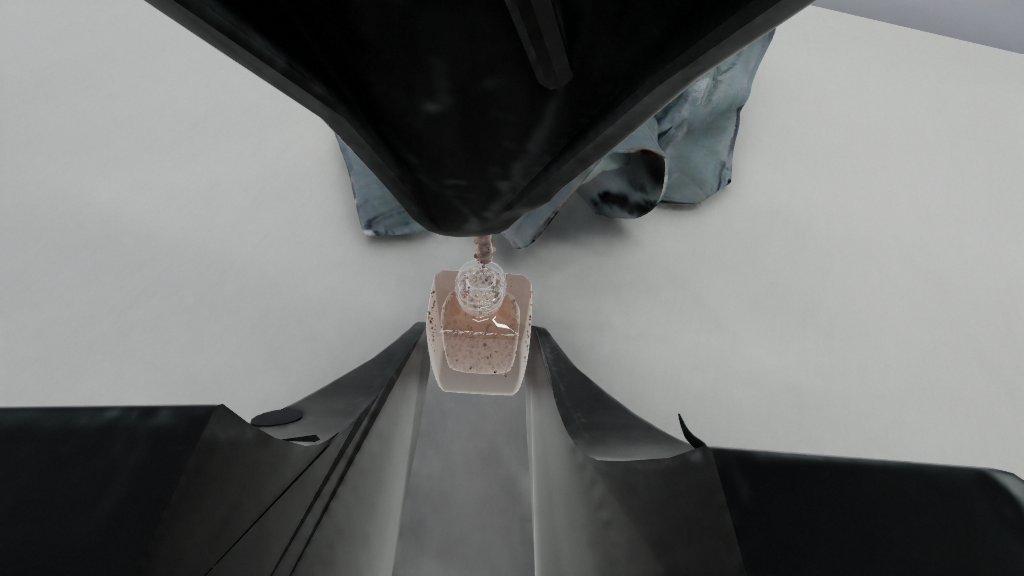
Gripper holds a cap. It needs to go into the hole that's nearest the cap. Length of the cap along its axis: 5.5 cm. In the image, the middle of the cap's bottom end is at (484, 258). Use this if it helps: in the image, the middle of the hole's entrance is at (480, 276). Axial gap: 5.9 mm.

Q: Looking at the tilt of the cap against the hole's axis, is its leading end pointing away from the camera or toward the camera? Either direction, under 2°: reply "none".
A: Away

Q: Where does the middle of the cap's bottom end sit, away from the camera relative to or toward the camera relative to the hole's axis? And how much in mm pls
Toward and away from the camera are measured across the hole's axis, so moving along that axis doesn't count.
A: Away, 0.5 mm

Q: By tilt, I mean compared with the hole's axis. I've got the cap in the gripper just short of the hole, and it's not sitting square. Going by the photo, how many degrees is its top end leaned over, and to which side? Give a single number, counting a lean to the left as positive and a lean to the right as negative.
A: 4°

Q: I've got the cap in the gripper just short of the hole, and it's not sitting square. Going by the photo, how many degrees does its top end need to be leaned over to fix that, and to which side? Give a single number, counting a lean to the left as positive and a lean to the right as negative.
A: -4°

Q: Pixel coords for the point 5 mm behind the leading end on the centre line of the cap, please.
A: (482, 247)

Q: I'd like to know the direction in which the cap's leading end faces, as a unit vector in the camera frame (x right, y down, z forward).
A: [-0.01, 0.42, 0.91]

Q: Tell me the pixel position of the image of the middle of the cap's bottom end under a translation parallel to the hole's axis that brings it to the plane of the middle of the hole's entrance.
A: (483, 274)
